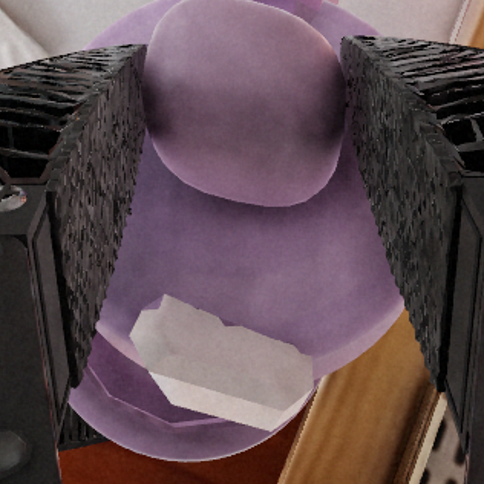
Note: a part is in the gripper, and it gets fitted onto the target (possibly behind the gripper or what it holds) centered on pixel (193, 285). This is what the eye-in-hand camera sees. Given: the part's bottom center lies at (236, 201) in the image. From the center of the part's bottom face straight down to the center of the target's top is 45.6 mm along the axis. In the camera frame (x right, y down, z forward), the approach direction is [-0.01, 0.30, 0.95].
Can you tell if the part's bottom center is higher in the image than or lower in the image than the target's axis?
Higher
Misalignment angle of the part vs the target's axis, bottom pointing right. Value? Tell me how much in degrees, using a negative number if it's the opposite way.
8
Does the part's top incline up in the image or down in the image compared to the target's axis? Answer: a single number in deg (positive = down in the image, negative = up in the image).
-10
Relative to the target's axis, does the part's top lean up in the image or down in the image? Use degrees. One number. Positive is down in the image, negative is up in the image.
-10
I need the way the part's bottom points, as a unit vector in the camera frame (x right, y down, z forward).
[0.13, 0.46, 0.88]
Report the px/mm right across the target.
3.8
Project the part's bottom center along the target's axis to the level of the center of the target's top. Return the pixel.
(215, 236)
